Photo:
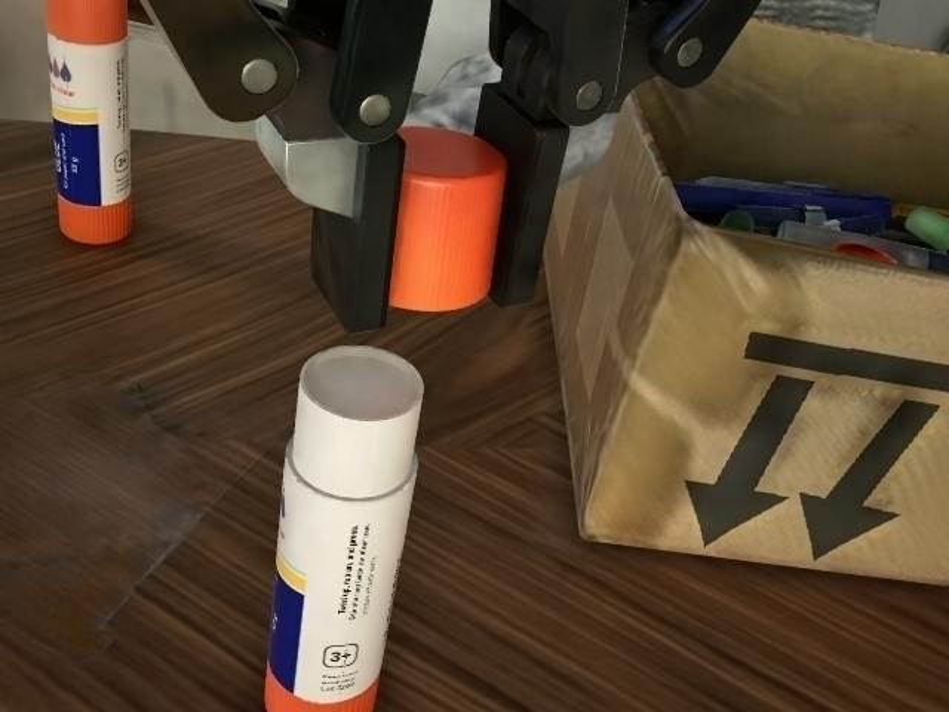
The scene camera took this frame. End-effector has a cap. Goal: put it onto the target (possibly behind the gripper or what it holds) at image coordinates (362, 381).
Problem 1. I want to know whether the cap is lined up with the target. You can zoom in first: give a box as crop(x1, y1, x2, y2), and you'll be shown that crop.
crop(140, 20, 560, 440)
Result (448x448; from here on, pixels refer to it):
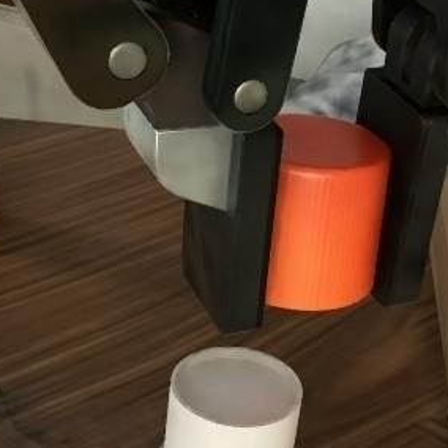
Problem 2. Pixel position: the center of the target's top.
x=237, y=385
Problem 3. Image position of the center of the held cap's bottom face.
x=298, y=274
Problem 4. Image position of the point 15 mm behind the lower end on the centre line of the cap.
x=307, y=197
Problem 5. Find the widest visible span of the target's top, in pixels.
134
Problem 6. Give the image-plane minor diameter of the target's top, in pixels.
80
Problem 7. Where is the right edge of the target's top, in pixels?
x=303, y=394
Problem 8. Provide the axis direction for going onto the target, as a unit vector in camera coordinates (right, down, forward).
[-0.17, 0.81, 0.57]
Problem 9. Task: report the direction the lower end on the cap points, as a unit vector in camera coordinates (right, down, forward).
[-0.12, 0.85, 0.52]
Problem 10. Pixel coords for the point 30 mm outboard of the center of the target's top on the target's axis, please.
x=256, y=240
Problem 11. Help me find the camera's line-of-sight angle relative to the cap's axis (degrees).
63
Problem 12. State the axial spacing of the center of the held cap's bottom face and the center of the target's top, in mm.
18.5
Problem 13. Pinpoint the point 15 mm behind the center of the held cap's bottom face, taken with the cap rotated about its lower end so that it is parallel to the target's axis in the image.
x=311, y=199
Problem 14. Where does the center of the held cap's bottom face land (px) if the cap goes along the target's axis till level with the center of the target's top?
x=285, y=357
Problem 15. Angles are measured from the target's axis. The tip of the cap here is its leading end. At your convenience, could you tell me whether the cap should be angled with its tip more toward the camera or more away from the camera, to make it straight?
Away
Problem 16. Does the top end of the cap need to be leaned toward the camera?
Yes
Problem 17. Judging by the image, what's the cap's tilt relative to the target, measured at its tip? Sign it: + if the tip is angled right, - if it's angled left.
3°
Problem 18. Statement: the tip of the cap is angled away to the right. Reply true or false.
true
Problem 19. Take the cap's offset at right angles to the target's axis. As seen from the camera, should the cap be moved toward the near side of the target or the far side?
near
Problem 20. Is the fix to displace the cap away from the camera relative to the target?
No
